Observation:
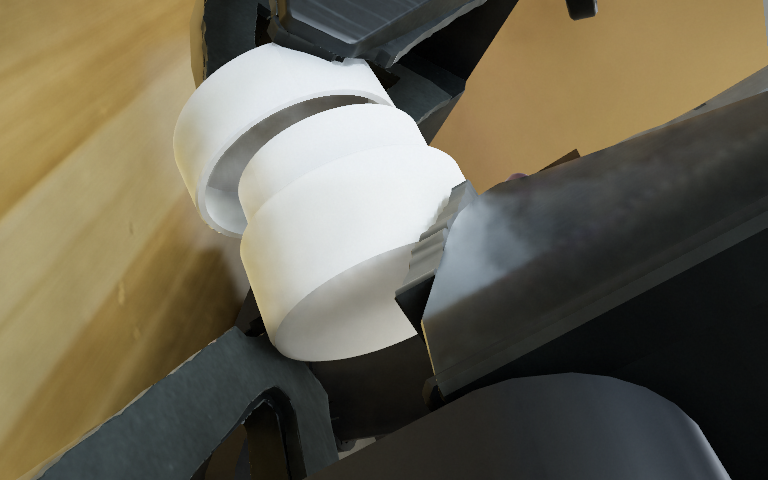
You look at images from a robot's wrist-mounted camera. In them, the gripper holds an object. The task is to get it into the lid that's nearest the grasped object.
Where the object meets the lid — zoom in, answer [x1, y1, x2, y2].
[180, 0, 580, 400]
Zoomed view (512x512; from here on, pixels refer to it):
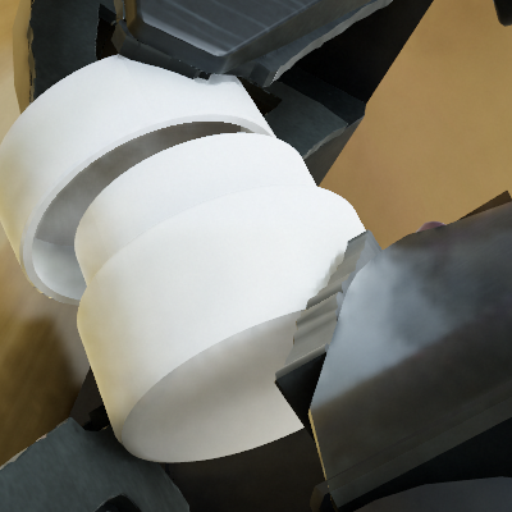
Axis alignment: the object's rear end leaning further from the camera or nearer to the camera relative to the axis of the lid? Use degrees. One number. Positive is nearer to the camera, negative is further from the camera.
-1
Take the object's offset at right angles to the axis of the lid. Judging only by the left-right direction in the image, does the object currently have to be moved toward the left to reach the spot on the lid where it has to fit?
Yes
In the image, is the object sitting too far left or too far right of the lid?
Right
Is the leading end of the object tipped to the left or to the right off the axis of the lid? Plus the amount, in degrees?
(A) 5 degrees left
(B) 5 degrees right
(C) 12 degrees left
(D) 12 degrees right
B
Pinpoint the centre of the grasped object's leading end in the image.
(194, 217)
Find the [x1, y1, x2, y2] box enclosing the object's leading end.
[74, 132, 306, 287]
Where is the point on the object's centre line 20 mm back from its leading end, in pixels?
(256, 360)
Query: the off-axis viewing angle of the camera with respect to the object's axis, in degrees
58 degrees
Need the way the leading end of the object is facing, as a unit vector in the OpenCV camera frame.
[-0.37, -0.82, 0.43]
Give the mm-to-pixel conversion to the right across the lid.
8.5
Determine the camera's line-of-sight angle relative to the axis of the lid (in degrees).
57 degrees
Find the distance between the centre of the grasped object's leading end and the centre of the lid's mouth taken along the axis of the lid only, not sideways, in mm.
1.8 mm
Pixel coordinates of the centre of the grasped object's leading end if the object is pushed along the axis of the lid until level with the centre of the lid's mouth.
(187, 205)
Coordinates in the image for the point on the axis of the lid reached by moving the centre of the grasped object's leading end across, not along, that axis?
(164, 230)
